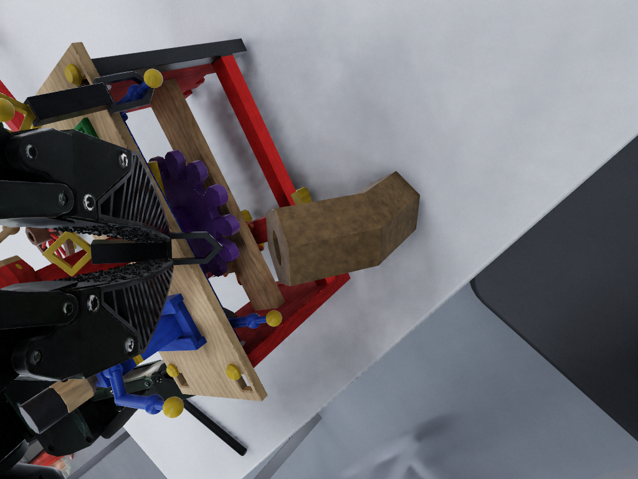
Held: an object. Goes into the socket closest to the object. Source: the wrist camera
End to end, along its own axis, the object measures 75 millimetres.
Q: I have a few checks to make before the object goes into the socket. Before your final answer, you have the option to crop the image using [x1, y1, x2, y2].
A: [90, 90, 370, 370]
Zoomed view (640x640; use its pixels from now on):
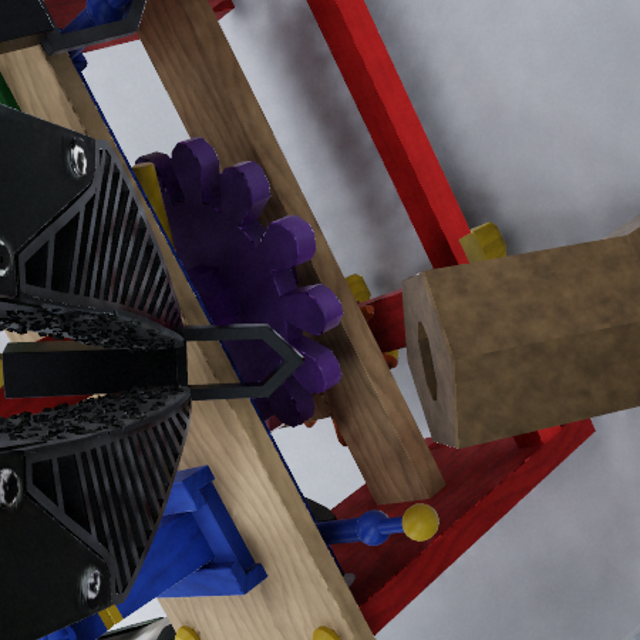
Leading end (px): [303, 359]
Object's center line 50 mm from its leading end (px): [41, 368]
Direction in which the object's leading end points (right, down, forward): [0.94, -0.03, 0.33]
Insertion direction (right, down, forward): [0.93, -0.19, 0.31]
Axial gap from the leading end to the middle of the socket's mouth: 26.4 mm
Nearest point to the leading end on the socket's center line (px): [308, 385]
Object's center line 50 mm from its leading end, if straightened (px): [47, 409]
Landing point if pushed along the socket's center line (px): [424, 335]
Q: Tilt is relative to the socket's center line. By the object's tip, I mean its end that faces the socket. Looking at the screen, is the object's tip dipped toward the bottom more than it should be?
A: Yes
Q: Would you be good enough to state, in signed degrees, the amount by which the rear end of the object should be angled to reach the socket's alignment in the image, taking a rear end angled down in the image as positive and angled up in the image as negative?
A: +9°
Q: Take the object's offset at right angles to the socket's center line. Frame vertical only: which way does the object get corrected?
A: Toward the bottom
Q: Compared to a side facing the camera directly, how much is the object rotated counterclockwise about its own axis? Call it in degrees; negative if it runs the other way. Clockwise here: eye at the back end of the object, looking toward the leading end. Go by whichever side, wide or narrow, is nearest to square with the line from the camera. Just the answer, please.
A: -16
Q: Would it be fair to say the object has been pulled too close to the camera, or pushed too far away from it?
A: pulled
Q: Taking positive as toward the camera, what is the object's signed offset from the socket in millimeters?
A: +2.7 mm
